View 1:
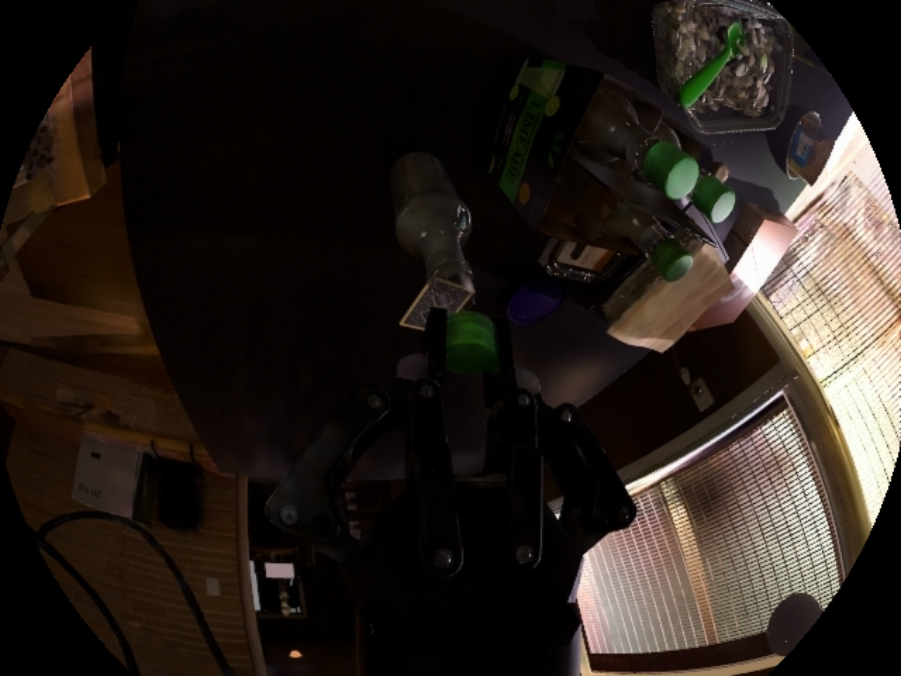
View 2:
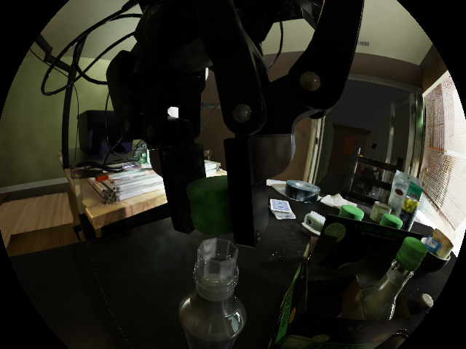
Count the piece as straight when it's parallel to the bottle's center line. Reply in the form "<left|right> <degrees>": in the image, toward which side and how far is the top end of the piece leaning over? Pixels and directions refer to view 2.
left 11
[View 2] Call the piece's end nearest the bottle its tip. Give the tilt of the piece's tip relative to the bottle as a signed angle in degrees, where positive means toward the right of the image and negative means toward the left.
+11°
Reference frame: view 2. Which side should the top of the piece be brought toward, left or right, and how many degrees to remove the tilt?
Right, 11°
